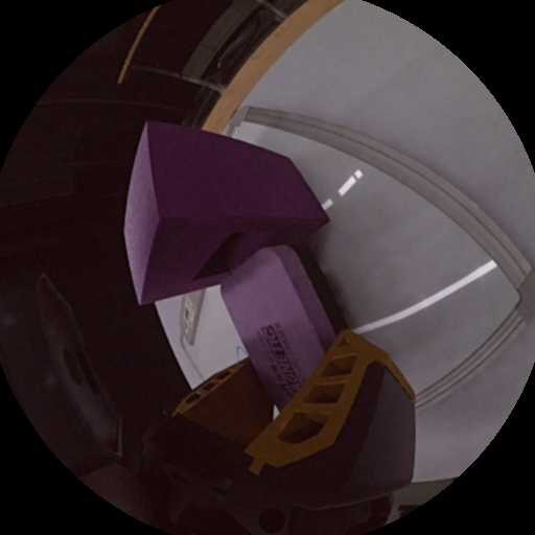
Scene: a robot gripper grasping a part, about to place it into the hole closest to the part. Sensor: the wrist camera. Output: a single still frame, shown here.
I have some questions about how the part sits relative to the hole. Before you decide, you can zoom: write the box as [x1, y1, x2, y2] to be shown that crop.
[100, 150, 370, 420]
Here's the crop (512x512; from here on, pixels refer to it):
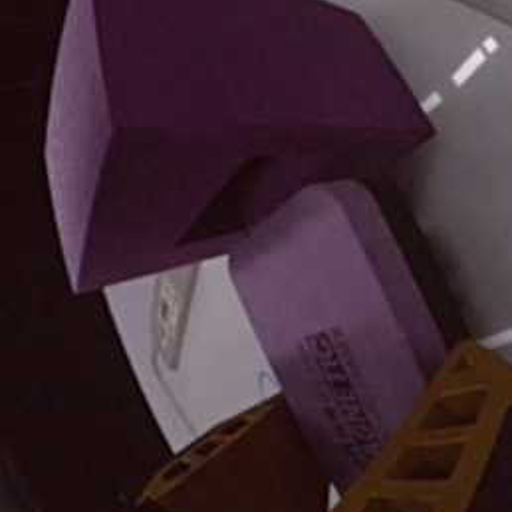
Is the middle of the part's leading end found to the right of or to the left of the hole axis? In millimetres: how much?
right, 12.5 mm
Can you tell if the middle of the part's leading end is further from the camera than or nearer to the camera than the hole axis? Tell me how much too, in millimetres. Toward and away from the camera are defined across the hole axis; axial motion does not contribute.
further, 0.9 mm
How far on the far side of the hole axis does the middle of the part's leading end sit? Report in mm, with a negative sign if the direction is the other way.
+0.9
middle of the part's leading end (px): [297, 209]
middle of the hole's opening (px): [246, 203]
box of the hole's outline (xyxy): [173, 151, 336, 247]
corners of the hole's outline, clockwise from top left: [249, 155], [336, 151], [244, 230], [173, 247]
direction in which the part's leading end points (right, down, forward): [-0.42, -0.89, 0.18]
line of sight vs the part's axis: 76°
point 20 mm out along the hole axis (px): [273, 268]
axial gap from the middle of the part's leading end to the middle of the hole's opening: 7.4 mm
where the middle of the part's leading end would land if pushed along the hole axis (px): [286, 186]
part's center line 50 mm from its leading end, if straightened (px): [373, 372]
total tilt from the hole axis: 1°
